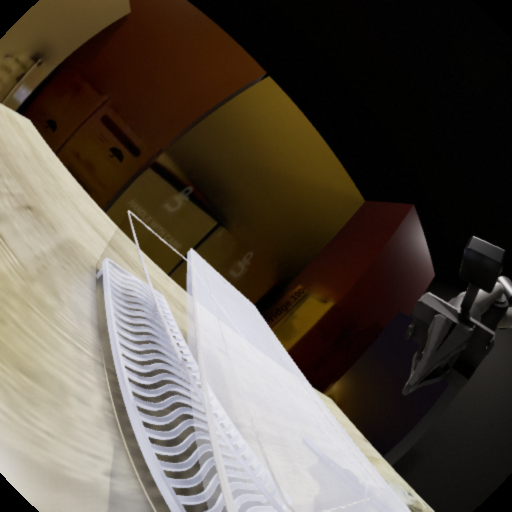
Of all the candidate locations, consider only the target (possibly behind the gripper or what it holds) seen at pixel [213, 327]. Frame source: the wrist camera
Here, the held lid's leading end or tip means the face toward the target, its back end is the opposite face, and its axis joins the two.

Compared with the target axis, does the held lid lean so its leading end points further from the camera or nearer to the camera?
further

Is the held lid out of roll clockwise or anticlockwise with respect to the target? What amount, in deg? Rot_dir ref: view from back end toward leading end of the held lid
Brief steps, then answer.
Across its leading end, its midline runs from x=186, y=299 to x=298, y=380
Matched to the target, that would run from x=195, y=326 to x=282, y=360
So it's rolled about 26° clockwise
Answer: clockwise, 26°

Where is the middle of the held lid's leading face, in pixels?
x=251, y=349

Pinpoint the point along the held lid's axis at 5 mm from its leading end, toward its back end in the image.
x=257, y=344

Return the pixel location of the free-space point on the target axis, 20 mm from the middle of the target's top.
x=234, y=306

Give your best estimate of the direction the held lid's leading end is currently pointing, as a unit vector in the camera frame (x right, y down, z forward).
[-0.70, 0.71, -0.05]

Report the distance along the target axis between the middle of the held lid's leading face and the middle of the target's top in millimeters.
6.7 mm

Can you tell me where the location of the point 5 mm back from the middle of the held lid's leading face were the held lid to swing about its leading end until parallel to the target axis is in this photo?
x=257, y=344

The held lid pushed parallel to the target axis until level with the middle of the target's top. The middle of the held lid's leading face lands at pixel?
x=244, y=356
